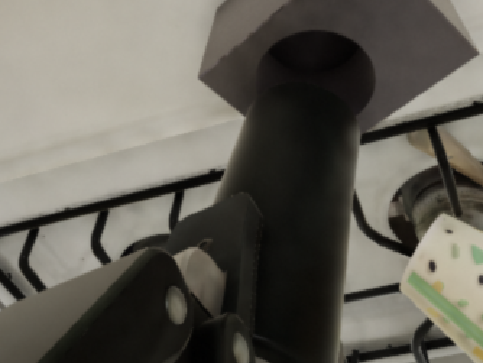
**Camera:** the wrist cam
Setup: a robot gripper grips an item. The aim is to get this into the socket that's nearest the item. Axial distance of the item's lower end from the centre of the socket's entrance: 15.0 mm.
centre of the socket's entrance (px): x=315, y=82
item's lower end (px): x=302, y=131
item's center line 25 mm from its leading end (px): x=290, y=178
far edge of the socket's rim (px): x=316, y=129
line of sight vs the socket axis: 35°
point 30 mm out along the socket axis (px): x=317, y=136
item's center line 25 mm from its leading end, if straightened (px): x=302, y=183
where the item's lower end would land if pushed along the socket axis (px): x=301, y=105

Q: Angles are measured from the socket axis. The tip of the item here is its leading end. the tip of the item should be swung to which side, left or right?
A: left

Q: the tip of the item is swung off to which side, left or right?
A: right

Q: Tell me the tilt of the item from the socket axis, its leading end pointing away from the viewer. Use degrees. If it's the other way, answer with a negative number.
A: 5

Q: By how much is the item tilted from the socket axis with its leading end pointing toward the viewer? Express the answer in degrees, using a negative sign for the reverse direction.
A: -5

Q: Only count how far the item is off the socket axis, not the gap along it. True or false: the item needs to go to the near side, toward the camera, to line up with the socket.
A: True

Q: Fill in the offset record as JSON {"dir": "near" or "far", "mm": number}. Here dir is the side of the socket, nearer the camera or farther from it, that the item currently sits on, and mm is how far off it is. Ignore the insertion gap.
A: {"dir": "far", "mm": 10}
